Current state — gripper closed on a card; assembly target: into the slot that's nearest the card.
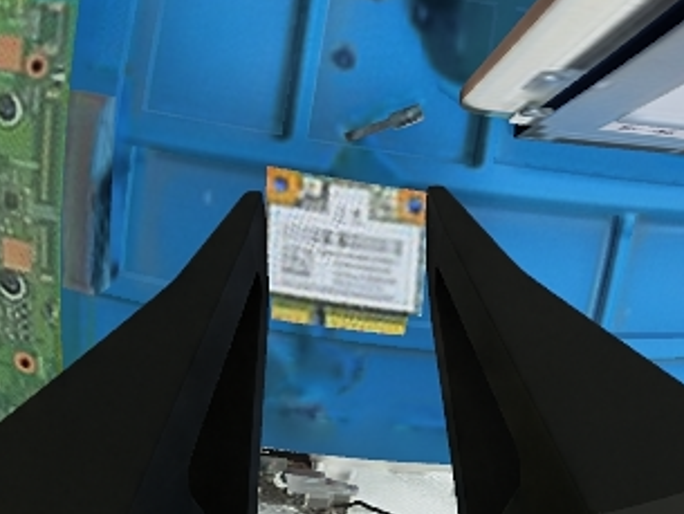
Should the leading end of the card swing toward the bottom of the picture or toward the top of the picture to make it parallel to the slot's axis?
Up
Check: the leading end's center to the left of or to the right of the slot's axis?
Left
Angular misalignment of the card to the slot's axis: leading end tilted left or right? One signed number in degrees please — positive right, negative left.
0
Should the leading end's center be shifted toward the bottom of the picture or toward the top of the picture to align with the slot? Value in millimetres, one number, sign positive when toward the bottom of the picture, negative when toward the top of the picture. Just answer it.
4.3
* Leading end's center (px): (343, 251)
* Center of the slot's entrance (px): (371, 256)
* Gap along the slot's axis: 11.4 mm
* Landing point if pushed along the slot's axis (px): (343, 237)
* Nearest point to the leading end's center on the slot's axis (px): (373, 272)
